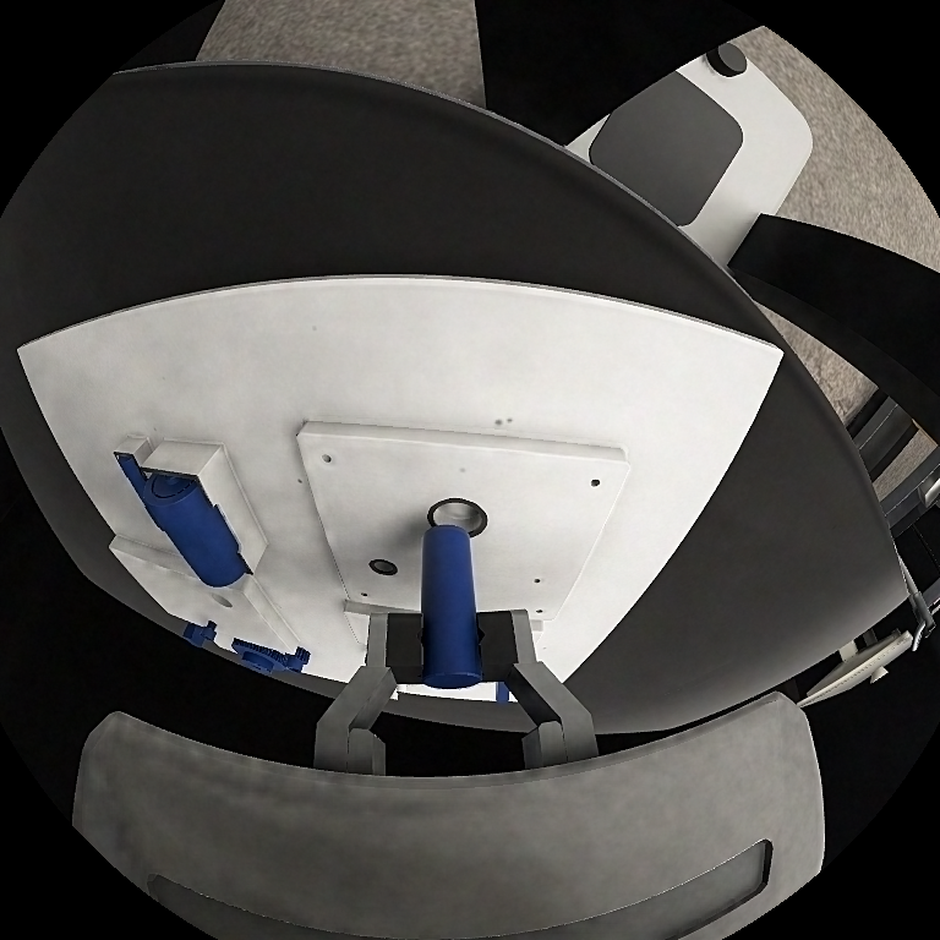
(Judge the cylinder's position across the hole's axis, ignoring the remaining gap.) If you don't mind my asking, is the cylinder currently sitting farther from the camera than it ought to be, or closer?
closer
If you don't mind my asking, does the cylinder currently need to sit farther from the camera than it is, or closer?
farther
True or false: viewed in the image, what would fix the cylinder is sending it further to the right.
True
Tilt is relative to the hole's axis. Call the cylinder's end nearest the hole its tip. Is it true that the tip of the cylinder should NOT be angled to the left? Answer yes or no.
yes
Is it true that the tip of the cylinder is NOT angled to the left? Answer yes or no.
no
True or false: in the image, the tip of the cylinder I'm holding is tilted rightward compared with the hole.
False
